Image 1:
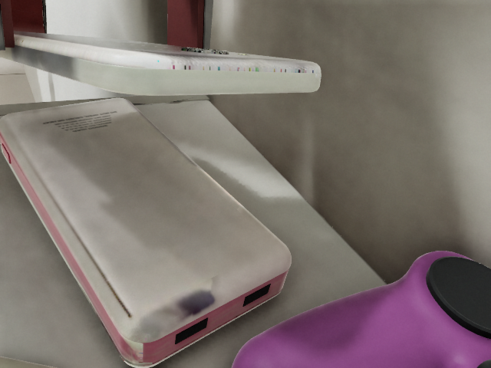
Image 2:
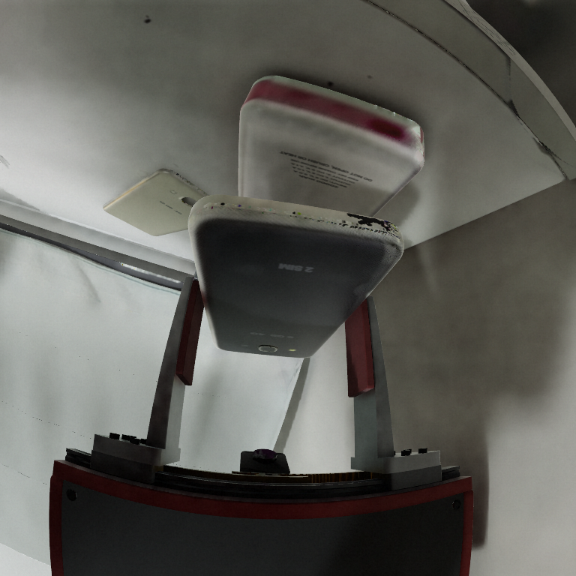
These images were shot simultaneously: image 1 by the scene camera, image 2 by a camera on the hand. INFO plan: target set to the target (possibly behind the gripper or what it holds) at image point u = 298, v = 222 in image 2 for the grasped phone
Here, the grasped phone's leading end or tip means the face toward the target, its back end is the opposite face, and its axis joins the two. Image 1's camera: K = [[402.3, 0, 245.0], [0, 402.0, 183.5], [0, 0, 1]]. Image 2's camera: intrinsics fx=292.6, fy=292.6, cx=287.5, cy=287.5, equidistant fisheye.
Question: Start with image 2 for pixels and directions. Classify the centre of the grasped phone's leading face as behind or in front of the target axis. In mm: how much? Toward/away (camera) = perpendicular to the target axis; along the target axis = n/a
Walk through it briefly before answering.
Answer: Image 2: leading end at [276, 303], target at [298, 222]
Image 1: leading end at [120, 67], target at [128, 173]
Let g be the gap along the axis, d the offset away from image 2's camera, and s the offset to the right in image 2
s ≈ -1.3 mm
In image 2 it looks 42.2 mm out along the axis: 0.9 g + 0.44 d = 42.2
In image 1 it looks 40.6 mm out along the axis: 0.81 g - 0.5 d + 0.3 s = 40.6
Solving: g = 48.5 mm, d = -3.4 mm
Answer: in front, 3.4 mm
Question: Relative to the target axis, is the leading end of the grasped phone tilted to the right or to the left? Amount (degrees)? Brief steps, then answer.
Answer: Leading end at [276, 303]
10 mm back along its center line: [274, 321]
If it were straight, that would be at [271, 322]
The difference has a component of 3.0 px to the right
At about 2.01 px/mm, that's 3.0 / 2.01 = 1.5 mm
Its back end leans asin(1.5 / 10) = 9° that way, so its leading end points to the left
Answer: left, 9°
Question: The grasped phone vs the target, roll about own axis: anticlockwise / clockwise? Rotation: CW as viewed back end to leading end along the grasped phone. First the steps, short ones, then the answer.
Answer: Across its leading end, its midline runs from [205, 295] to [343, 310]
Matched to the target, that would run from [205, 294] to [342, 311]
So it's rolled about 2° anticlockwise
Answer: anticlockwise
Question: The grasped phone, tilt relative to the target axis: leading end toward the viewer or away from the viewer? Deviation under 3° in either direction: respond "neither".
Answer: away
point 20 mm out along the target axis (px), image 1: [128, 135]
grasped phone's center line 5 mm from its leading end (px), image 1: [120, 53]
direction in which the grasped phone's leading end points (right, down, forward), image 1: [-0.08, 0.94, 0.33]
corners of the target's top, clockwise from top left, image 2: [245, 114], [420, 170], [320, 270], [240, 249]
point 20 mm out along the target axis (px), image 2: [290, 254]
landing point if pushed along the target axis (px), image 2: [296, 219]
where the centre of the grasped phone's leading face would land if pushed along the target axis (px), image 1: [122, 170]
